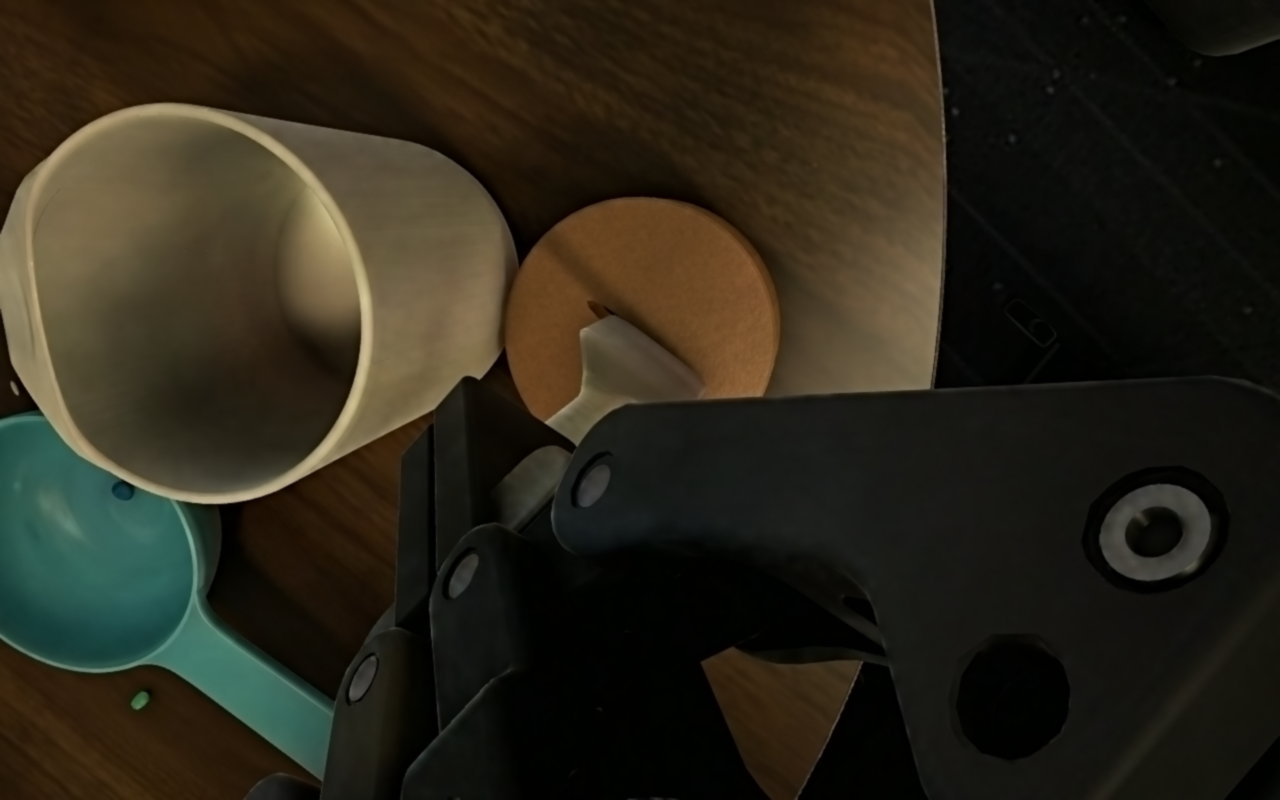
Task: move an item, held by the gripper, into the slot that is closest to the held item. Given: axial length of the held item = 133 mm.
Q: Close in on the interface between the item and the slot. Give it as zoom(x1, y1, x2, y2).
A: zoom(530, 250, 780, 500)
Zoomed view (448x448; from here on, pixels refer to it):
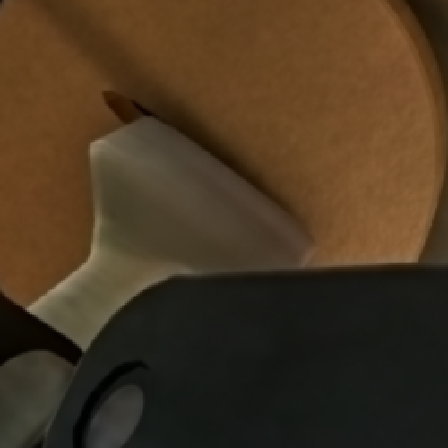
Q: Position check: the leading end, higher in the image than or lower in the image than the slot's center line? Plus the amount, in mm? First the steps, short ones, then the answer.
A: Leading end at (230, 181), slot at (190, 158)
Gap along the axis ≈ 2.1 mm
Pushed straight in, it lands at (232, 179)
Its miss has a component of 20.6 px down in the image
Scale that way ≈ 6.85 px/mm
Offset = 20.6 / 6.85 = 3.0 mm
Final answer: lower, 3.0 mm
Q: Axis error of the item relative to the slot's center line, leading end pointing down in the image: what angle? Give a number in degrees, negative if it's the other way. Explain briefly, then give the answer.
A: Leading end at (230, 181)
50 mm back along its center line: (154, 249)
If it were straight, that would be at (159, 243)
The difference has a component of 6.2 px down in the image
At about 8.53 px/mm, that's 6.2 / 8.53 = 0.7 mm
Its rear end leans asin(0.7 / 50) = 1° that way, so its leading end points up in the image
Final answer: -1
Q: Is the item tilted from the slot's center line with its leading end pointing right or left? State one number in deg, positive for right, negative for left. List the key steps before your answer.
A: Leading end at (230, 181)
50 mm back along its center line: (154, 249)
If it were straight, that would be at (159, 243)
The difference has a component of 4.9 px left
At about 8.5 px/mm, that's 4.9 / 8.5 = 0.6 mm
Its rear end leans asin(0.6 / 50) = 1° that way, so its leading end points right
Final answer: 1
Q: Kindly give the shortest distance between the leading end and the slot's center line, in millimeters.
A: 6.9 mm
